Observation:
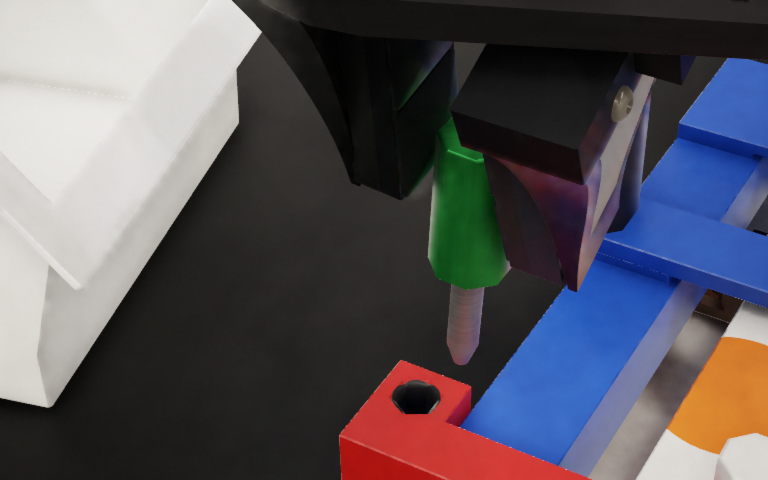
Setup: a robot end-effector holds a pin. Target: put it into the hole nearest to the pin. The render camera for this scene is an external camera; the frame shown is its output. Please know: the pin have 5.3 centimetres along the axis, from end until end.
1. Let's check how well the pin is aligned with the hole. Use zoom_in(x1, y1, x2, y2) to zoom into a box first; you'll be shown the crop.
zoom_in(350, 240, 580, 470)
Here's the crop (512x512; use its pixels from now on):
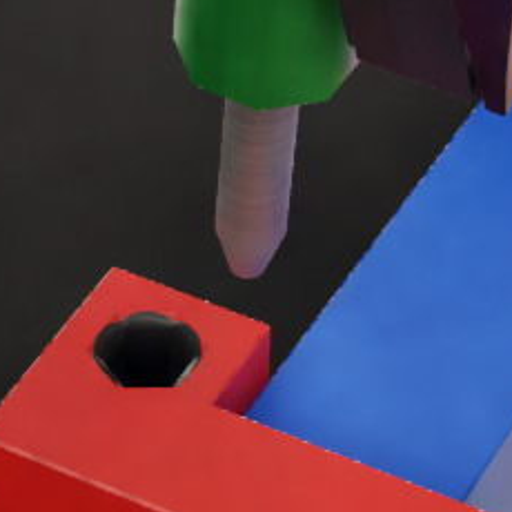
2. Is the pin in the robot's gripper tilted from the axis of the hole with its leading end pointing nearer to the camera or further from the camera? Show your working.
If it were straight, the pin would be seen about 47° from end-on
It's seen about 45° from end-on
Its top leans 47 - 45 = 2° nearer to the camera, so its leading end points further from the camera
=> further
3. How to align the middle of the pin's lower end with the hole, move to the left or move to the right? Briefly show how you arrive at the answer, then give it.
Leading end at (246, 268), hole at (148, 349)
Gap along the axis ≈ 9.7 mm
Pushed straight in, it lands at (245, 350)
Its miss has a component of 96.9 px to the right
Scale that way ≈ 11.51 px/mm
Offset = 96.9 / 11.51 = 8.4 mm
=> left
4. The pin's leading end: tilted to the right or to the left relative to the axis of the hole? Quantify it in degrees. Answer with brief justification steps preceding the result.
Leading end at (246, 268)
20 mm back along its center line: (262, 93)
If it were straight, that would be at (250, 87)
The difference has a component of 12.6 px to the right
At about 12.33 px/mm, that's 12.6 / 12.33 = 1.0 mm
Its top leans asin(1.0 / 20) = 3° that way, so its leading end points to the left
=> left, 3°
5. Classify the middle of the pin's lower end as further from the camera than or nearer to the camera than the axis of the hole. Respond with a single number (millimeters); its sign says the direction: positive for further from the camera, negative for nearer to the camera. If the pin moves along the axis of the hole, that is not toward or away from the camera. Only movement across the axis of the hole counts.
-0.1
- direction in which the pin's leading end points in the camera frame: [-0.03, 0.76, 0.64]
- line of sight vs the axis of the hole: 46°
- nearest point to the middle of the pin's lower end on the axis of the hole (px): (147, 267)
